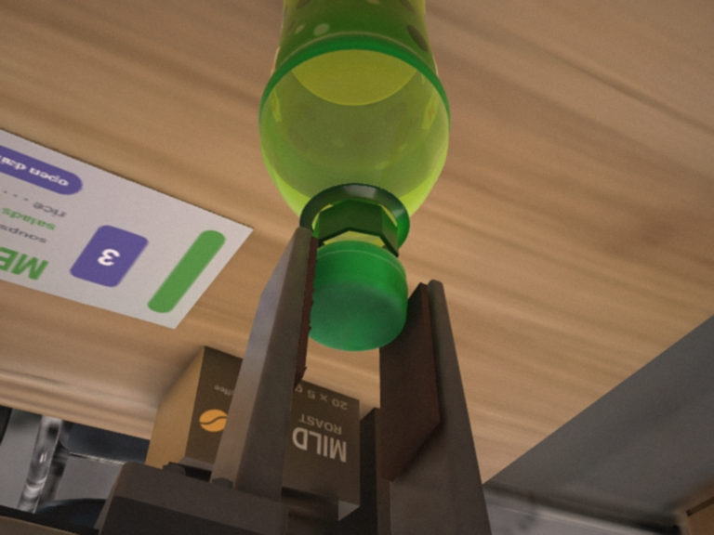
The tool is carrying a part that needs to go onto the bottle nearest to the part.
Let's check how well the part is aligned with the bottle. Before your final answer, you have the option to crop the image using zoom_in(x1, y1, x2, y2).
zoom_in(270, 190, 430, 350)
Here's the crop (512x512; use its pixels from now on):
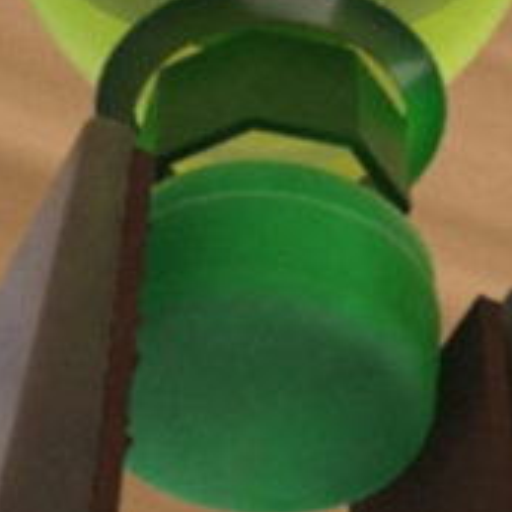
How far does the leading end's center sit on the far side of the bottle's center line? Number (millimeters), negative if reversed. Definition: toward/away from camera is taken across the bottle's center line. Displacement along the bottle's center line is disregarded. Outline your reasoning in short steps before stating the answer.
Leading end at (268, 280), bottle at (269, 220)
Gap along the axis ≈ 5.3 mm
Pushed straight on, it lands at (268, 236)
Its miss has a component of 15.5 px further from the camera
Scale that way ≈ 8.01 px/mm
Offset = 15.5 / 8.01 = 1.9 mm
Answer: +1.9
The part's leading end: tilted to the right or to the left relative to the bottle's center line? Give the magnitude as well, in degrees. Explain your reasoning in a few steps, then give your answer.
Leading end at (268, 280)
10 mm back along its center line: (259, 368)
If it were straight, that would be at (268, 368)
The difference has a component of 8.7 px to the left
At about 11.96 px/mm, that's 8.7 / 11.96 = 0.7 mm
Its tail end leans asin(0.7 / 10) = 4° that way, so its leading end points to the right
Answer: Right, 4 degrees
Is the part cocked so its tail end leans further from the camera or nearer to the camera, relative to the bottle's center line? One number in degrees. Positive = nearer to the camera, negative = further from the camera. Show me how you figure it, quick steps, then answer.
If it were straight, the part would be seen about 47° from end-on
It's seen about 48° from end-on
Its tail end leans 48 - 47 = 1° further from the camera, so its leading end points nearer to the camera
Answer: -1
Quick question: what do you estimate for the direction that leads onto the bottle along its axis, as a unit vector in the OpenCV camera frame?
[0.00, -0.72, 0.70]
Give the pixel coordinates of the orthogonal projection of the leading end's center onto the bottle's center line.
(270, 265)
